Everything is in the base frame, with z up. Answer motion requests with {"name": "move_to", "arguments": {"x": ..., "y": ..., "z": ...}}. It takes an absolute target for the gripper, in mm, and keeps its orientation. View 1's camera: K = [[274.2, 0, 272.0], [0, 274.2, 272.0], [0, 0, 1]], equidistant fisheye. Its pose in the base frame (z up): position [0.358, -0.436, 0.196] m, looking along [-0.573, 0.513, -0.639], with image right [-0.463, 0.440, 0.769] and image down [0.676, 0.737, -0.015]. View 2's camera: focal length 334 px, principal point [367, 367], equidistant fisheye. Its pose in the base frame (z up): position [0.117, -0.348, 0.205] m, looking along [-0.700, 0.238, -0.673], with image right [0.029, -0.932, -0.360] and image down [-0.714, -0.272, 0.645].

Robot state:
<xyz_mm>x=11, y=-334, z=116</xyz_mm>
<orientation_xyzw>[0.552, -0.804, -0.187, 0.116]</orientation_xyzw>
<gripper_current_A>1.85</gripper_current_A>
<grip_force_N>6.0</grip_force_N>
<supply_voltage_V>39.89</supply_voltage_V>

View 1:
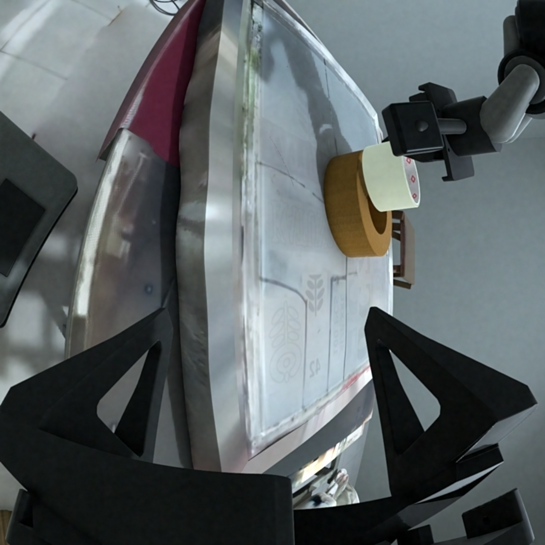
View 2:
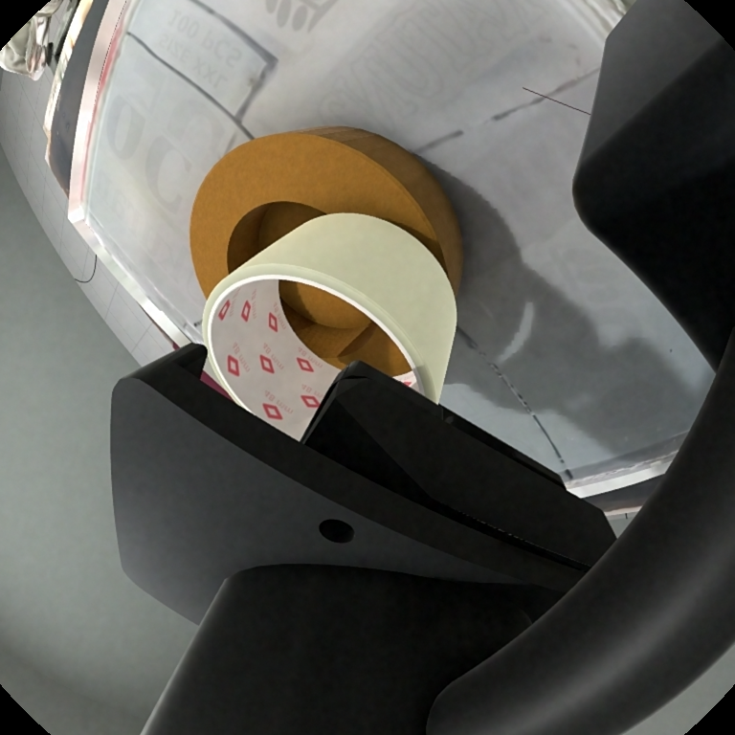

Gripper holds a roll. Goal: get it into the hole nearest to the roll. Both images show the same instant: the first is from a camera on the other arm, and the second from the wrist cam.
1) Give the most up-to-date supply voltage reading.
39.89 V
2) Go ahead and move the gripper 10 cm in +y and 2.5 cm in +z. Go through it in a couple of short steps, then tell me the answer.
Now at x=11, y=-334, z=116
Move by x=0, y=100, z=25
x: 11 + 0 = 11
y: -334 + 100 = -234
z: 116 + 25 = 141
So: {"name": "move_to", "arguments": {"x": 11, "y": -234, "z": 141}}
